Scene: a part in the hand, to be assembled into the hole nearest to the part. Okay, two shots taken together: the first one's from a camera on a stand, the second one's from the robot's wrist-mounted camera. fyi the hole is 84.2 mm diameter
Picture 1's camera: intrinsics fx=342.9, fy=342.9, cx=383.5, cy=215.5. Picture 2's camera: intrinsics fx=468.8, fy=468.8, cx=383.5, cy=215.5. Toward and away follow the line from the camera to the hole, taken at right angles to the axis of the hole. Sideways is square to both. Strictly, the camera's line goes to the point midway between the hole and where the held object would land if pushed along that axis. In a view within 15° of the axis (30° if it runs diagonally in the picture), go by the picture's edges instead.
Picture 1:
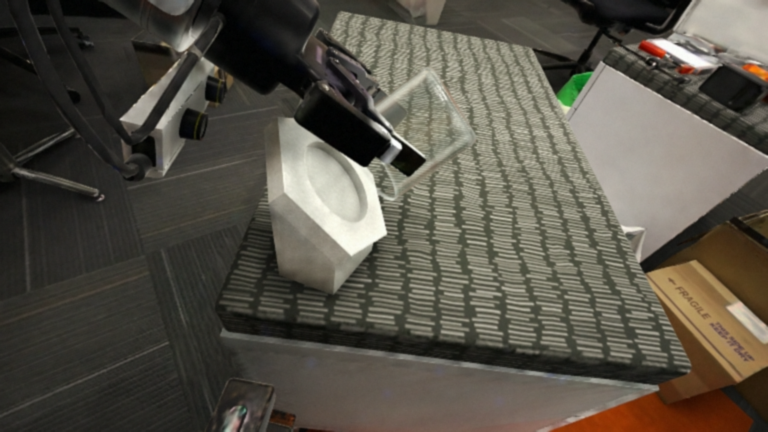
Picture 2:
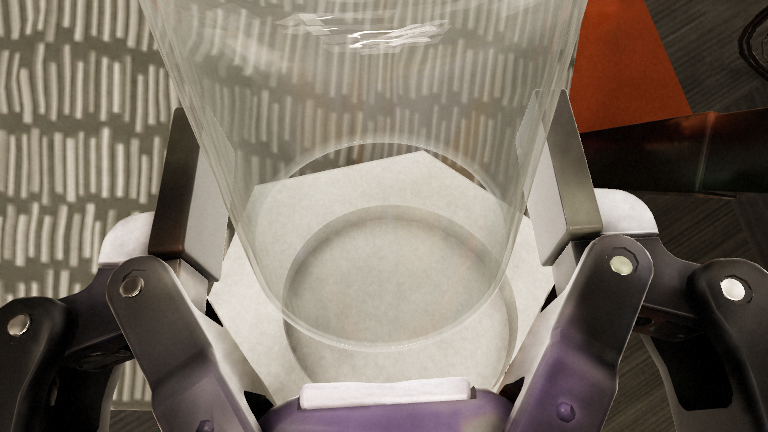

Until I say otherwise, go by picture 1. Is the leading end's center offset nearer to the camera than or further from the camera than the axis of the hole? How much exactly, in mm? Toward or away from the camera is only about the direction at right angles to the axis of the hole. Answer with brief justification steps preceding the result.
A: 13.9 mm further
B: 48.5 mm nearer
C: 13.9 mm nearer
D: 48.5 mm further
Picture 1: leading end at (369, 164), hole at (338, 181)
Picture 2: leading end at (380, 229), hole at (402, 298)
Let g be the gap along the axis, d the offset away from picture 1's camera, and s the offset downward in picture 1
s ≈ 2.5 mm
In picture 1 it looks 32.9 mm out along the axis: 0.87 g + 0.49 d = 32.9
In picture 2 it looks -13.2 mm across the axis (right is positive): -0.98 d + 0.18 s = -13.2
Solving: g = 30.0 mm, d = 13.9 mm
Final answer: A

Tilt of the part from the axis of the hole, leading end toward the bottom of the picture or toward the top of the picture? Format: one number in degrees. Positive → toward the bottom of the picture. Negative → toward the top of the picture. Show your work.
Leading end at (369, 164)
50 mm back along its center line: (414, 132)
If it were straight, that would be at (414, 135)
The difference has a component of 2.9 px toward the top of the picture
At about 1.16 px/mm, that's 2.9 / 1.16 = 2.5 mm
Its back end leans asin(2.5 / 50) = 3° that way, so its leading end points toward the bottom of the picture
Final answer: +3

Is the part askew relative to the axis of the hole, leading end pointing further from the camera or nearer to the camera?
nearer
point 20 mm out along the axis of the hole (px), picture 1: (354, 170)
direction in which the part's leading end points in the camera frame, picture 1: [-0.79, 0.51, 0.33]
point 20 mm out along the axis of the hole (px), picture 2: (411, 271)
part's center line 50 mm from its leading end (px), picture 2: (373, 102)
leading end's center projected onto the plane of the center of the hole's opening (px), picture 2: (371, 275)
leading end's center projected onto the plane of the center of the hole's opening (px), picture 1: (345, 179)
